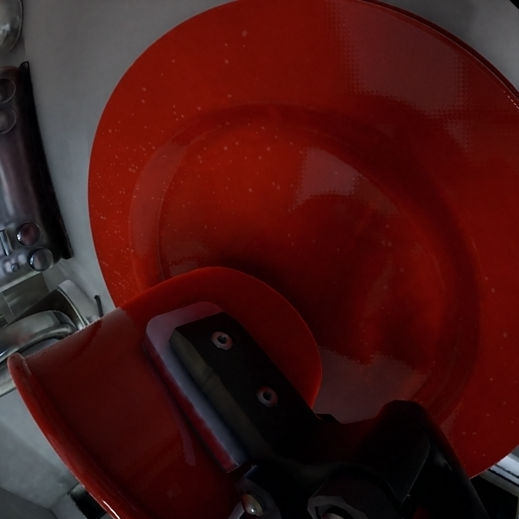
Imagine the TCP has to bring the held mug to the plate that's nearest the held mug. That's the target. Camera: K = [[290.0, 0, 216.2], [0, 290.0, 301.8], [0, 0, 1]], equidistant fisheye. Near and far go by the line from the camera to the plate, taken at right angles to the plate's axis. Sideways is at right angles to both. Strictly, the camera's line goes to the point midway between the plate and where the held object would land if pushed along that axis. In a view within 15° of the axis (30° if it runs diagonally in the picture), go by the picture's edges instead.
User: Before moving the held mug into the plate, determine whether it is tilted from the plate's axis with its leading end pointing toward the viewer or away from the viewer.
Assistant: away

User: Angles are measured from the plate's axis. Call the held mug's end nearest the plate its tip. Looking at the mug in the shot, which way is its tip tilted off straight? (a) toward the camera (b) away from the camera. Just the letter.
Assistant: b

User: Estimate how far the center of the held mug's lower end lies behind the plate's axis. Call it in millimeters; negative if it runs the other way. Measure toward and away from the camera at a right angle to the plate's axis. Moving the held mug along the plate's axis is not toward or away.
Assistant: 0.6
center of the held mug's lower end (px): [239, 346]
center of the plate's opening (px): [247, 338]
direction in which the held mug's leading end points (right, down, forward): [0.61, -0.44, 0.66]
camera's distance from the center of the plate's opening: 13.1 cm
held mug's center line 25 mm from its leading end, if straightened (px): [202, 383]
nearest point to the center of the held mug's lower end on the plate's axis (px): [240, 346]
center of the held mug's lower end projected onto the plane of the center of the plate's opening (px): [247, 339]
